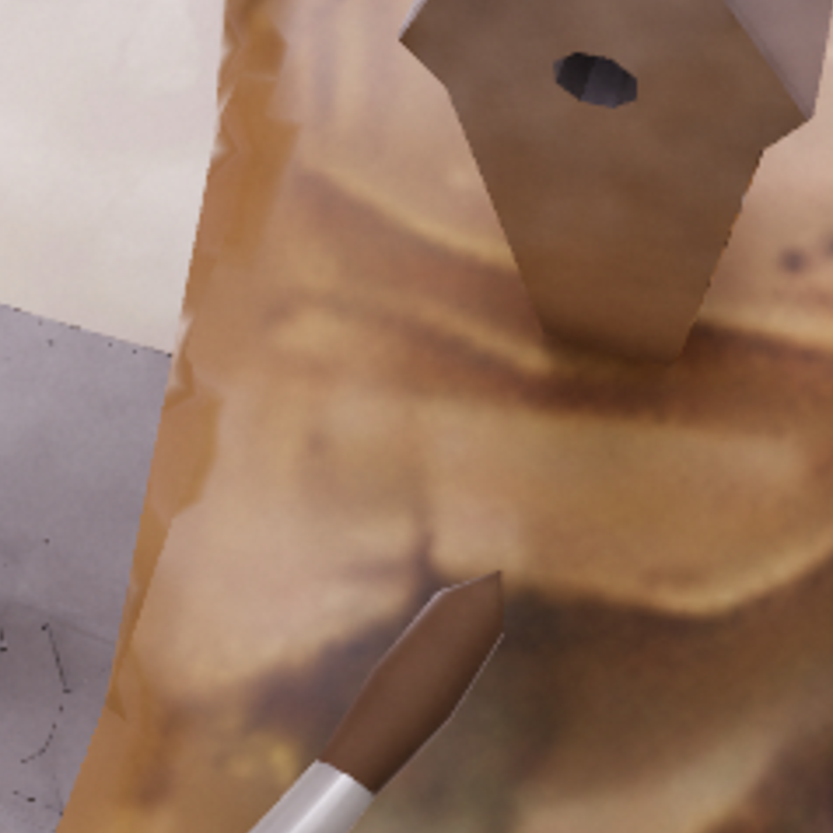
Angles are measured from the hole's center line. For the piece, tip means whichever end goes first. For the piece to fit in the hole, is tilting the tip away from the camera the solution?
No

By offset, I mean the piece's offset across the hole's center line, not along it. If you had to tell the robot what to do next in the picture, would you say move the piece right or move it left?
I'd say move it left.

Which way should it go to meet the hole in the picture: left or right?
Left

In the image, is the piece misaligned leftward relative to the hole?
No

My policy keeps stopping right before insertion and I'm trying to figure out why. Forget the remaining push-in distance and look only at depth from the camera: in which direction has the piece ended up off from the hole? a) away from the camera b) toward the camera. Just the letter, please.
a

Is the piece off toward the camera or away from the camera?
away from the camera

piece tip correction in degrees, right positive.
-10

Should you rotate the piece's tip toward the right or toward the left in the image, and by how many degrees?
Toward the left, 10°

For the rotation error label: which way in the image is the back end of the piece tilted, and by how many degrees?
Left, 10°
